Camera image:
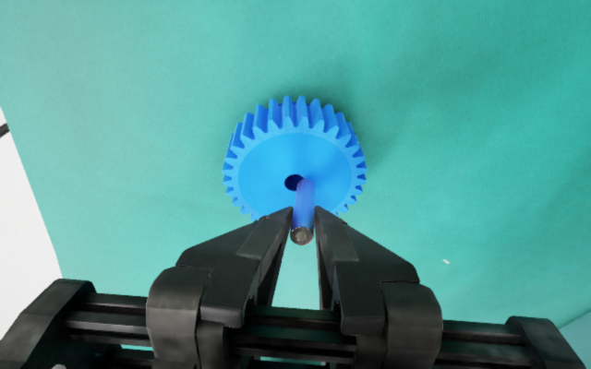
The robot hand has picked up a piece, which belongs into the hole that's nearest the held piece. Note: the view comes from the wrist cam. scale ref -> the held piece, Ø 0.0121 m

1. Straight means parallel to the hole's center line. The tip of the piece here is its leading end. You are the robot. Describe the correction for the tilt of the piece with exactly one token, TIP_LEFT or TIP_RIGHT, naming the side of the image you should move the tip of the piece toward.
TIP_LEFT
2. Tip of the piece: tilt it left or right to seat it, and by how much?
Left by 6°
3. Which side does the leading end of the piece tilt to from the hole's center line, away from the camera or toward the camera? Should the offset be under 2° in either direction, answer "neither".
Away
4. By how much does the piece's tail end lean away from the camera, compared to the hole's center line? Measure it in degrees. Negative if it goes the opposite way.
-12
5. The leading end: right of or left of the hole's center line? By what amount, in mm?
Right, 7.2 mm
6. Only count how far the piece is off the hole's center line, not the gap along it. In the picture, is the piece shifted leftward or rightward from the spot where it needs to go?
It's shifted rightward.
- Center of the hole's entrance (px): (295, 182)
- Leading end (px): (306, 186)
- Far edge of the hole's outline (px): (295, 190)
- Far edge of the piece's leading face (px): (306, 194)
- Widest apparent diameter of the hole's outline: 21 px
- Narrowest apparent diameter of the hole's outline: 16 px
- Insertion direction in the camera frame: [-0.04, -0.63, 0.77]
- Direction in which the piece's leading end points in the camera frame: [0.08, -0.47, 0.88]
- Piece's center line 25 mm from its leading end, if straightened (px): (308, 213)
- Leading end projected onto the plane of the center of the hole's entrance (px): (305, 182)
